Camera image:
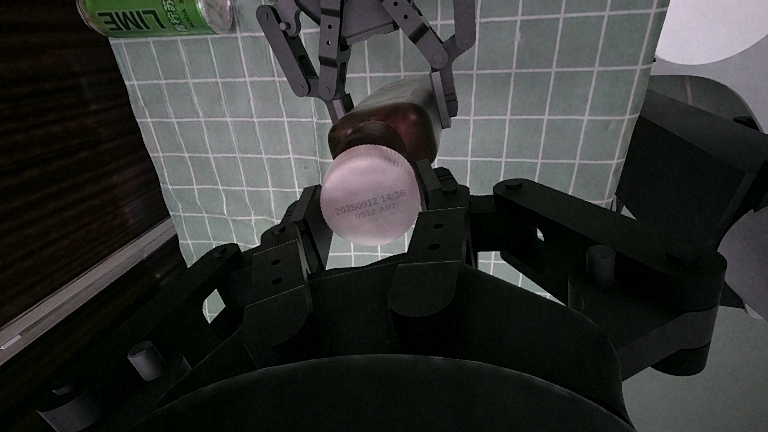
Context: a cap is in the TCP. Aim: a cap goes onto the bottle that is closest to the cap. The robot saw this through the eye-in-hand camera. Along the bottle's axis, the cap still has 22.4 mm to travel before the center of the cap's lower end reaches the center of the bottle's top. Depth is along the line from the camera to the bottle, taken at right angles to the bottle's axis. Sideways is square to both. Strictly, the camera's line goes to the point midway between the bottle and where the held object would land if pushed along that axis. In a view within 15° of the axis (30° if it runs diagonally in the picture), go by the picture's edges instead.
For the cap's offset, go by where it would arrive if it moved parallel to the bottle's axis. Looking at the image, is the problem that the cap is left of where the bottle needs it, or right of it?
It's right of it.

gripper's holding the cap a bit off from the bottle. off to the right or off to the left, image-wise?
to the right

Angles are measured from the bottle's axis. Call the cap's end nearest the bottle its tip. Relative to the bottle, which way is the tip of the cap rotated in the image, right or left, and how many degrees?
Left, 13 degrees

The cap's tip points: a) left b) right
a

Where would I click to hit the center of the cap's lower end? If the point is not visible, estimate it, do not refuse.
(370, 189)

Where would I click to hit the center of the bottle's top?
(366, 167)

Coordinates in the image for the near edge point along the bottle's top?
(383, 138)

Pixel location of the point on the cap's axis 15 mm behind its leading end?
(370, 205)

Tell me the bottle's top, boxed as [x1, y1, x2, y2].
[333, 133, 400, 198]

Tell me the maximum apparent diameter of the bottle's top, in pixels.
71 px

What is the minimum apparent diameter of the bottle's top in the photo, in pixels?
63 px

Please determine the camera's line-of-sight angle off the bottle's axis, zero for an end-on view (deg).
25 degrees

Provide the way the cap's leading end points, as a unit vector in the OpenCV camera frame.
[-0.05, -0.49, 0.87]

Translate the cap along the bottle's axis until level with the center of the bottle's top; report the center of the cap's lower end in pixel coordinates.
(380, 171)

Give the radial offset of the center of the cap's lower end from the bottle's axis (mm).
7.2 mm
